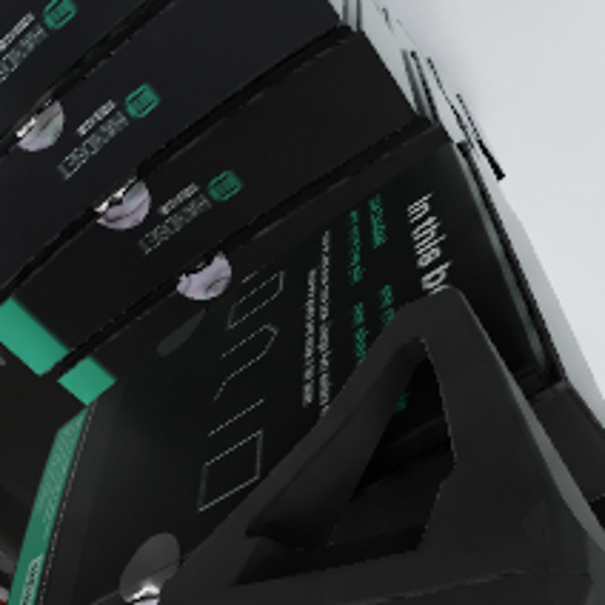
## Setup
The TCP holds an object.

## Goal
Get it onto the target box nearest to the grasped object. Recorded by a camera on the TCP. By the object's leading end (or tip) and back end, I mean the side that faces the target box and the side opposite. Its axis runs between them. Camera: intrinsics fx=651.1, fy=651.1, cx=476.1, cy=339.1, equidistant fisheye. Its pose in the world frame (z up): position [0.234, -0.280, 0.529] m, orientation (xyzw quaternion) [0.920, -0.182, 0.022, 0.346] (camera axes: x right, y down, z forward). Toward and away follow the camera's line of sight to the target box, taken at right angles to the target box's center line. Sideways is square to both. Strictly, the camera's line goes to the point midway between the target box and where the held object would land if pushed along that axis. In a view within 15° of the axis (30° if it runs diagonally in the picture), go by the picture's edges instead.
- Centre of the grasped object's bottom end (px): [250, 336]
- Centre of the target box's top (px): [238, 296]
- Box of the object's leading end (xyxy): [65, 139, 511, 475]
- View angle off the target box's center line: 36°
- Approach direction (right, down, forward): [-0.17, -0.63, 0.76]
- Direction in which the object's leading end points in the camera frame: [-0.18, -0.63, 0.76]
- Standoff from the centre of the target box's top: 25.5 mm
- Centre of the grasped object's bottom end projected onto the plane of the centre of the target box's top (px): [257, 294]
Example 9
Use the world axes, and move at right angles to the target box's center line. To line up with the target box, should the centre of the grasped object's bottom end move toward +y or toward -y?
+y
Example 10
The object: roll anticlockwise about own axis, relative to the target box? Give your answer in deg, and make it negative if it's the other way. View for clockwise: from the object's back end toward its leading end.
+3
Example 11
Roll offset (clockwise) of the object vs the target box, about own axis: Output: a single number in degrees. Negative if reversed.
-3
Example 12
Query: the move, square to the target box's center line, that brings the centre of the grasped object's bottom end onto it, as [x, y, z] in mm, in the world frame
[-6.9, 2.9, 0.0]
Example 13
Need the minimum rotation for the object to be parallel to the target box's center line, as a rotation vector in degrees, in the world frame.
[0, -1, 0]
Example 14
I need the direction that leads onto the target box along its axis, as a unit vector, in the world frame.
[0.00, 0.00, -1.00]
